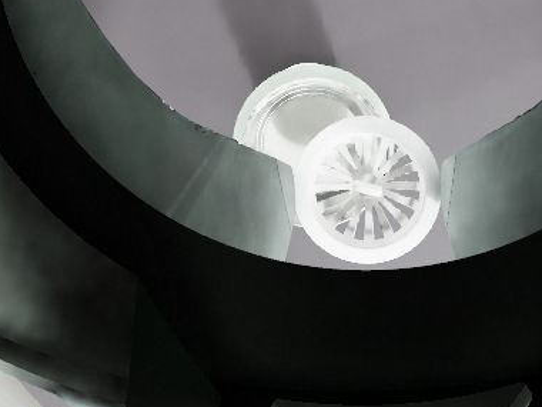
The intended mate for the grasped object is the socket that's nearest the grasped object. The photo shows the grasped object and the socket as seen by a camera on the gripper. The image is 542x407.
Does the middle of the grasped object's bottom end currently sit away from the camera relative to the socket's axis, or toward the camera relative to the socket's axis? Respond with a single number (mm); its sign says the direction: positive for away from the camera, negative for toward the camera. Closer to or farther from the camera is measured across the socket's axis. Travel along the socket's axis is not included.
13

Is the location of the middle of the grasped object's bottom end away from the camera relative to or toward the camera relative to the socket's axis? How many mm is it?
13 mm away

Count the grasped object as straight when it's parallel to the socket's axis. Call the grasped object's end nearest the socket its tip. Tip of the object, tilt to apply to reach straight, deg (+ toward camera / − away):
15°

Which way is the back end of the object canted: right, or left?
It's canted left.

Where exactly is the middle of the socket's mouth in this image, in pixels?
(315, 158)

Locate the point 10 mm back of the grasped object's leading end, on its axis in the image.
(367, 188)

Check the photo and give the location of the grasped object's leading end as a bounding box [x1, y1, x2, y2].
[320, 138, 415, 232]

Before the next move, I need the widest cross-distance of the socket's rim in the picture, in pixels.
143

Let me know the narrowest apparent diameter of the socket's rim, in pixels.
139

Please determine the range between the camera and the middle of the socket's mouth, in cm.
13.5 cm

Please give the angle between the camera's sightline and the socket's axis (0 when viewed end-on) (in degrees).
14

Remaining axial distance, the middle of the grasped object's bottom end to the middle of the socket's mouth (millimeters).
Hard to tell when looking along the axis: roughly 5 to 19 mm. A look from the side would settle it.

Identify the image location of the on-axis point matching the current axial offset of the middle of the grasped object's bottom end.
(315, 163)

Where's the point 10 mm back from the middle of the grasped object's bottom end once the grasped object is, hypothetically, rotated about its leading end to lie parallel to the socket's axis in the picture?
(373, 195)

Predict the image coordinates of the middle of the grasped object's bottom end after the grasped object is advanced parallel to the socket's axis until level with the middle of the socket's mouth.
(365, 180)

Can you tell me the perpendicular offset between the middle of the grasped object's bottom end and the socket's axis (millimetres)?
18
